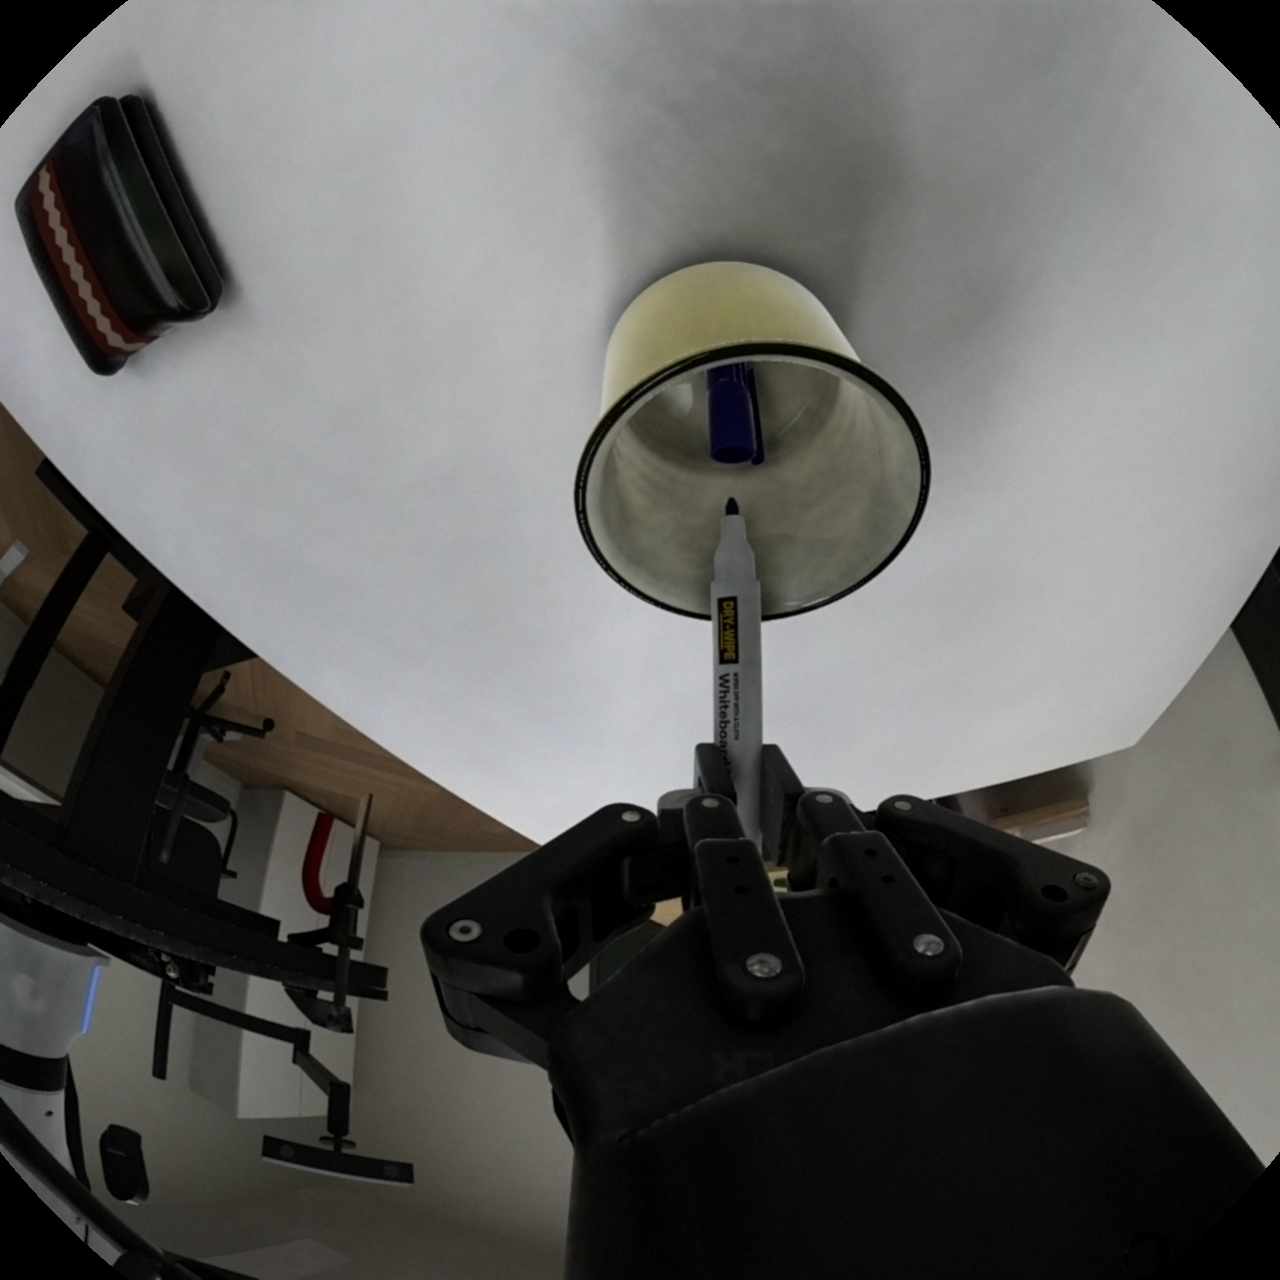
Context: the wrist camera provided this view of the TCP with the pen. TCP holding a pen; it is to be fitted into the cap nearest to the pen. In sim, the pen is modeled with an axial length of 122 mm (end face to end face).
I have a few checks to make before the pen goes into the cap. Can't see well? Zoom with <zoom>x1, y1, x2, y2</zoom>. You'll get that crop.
<zoom>600, 390, 810, 600</zoom>
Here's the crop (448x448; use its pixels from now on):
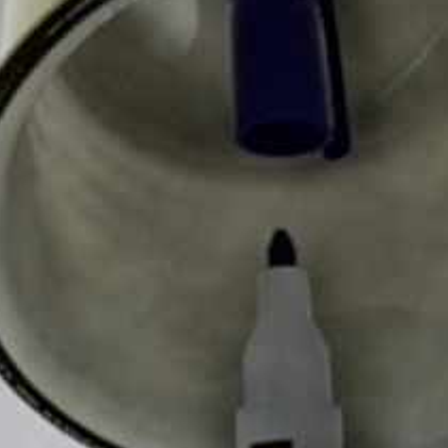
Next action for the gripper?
It's lined up and straight, so guide it straight in.
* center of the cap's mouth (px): (283, 138)
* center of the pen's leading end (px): (280, 228)
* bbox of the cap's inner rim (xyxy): [241, 119, 325, 155]
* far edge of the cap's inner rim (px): (284, 155)
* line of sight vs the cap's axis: 64 degrees
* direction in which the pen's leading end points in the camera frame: [0.00, -0.99, 0.13]
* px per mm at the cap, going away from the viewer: 2.7
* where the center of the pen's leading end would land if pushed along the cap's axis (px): (274, 135)
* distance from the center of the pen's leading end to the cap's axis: 2 mm
